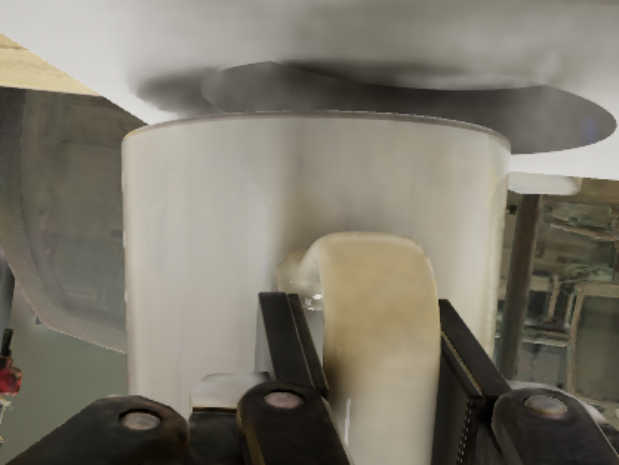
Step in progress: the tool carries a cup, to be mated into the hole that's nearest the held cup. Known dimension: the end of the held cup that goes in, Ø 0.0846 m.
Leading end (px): (310, 144)
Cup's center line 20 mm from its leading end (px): (307, 234)
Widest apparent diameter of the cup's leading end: 389 px
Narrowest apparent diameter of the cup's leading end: 61 px
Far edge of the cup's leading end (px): (312, 168)
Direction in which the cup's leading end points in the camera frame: [0.03, -1.00, 0.01]
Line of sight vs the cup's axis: 81°
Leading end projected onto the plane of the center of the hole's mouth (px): (314, 112)

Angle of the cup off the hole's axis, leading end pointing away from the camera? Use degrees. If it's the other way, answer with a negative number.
-1

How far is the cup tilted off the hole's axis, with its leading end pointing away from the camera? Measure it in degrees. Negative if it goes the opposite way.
-1

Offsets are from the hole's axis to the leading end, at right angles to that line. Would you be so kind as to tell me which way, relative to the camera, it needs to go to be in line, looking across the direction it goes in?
Toward the camera

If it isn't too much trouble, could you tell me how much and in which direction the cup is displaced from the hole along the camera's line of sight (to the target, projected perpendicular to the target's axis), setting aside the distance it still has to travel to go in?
6.3 mm away from the camera
